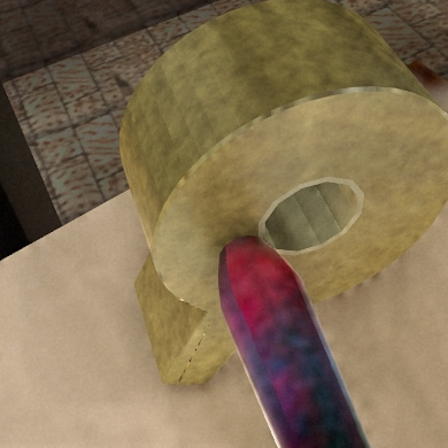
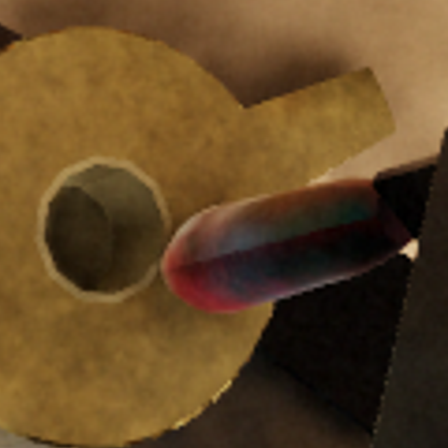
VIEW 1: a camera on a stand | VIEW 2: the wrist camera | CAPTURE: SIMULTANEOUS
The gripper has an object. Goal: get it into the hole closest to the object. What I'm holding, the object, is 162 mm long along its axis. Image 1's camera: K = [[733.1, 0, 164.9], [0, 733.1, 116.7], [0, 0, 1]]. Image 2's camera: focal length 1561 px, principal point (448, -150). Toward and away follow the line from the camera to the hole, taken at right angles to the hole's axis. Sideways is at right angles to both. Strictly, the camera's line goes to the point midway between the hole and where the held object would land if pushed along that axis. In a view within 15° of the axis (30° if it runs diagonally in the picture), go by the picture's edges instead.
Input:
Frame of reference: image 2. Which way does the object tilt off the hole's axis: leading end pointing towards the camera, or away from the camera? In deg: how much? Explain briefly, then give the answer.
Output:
Leading end at (188, 268)
50 mm back along its center line: (356, 223)
If it were straight, that would be at (352, 226)
The difference has a component of 5.1 px away from the camera
At about 6.07 px/mm, that's 5.1 / 6.07 = 0.8 mm
Its back end leans asin(0.8 / 50) = 1° that way, so its leading end points towards the camera
Final answer: Towards, 1 degree

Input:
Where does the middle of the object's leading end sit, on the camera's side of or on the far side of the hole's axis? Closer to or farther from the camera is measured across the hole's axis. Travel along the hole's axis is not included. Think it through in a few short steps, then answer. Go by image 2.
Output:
Image 2: leading end at (188, 268), hole at (105, 228)
Image 1: leading end at (242, 251), hole at (311, 217)
Let g be the gap along the axis, d the offset away from image 2's camera, and s the offset downward in image 2
s ≈ 9.7 mm
In image 2 it looks 11.0 mm out along the axis: 0.42 g + 0.91 d - 0.04 s = 11.0
In image 1 it looks -0.4 mm out along the axis: 0.82 g + 0.29 d - 0.49 s = -0.4
Solving: g = 1.1 mm, d = 12.0 mm
Final answer: Far side

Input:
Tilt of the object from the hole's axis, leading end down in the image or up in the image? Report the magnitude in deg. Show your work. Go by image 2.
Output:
Leading end at (188, 268)
50 mm back along its center line: (356, 223)
If it were straight, that would be at (352, 226)
The difference has a component of 2.0 px up in the image
At about 7.36 px/mm, that's 2.0 / 7.36 = 0.3 mm
Its back end leans asin(0.3 / 50) = 0° that way
Final answer: 0 degrees
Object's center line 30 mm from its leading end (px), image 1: (300, 388)
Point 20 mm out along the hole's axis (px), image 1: (355, 298)
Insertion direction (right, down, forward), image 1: [-0.26, -0.64, 0.72]
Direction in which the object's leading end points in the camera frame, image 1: [-0.26, -0.65, 0.71]
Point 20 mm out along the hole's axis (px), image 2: (160, 210)
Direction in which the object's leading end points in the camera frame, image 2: [-0.59, 0.32, 0.74]
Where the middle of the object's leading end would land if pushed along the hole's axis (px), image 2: (185, 269)
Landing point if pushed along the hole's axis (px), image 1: (240, 247)

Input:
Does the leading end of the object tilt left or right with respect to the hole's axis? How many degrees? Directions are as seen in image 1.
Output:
Right, 1 degree

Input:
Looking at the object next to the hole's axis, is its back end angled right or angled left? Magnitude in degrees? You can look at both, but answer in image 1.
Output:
Left, 1 degree
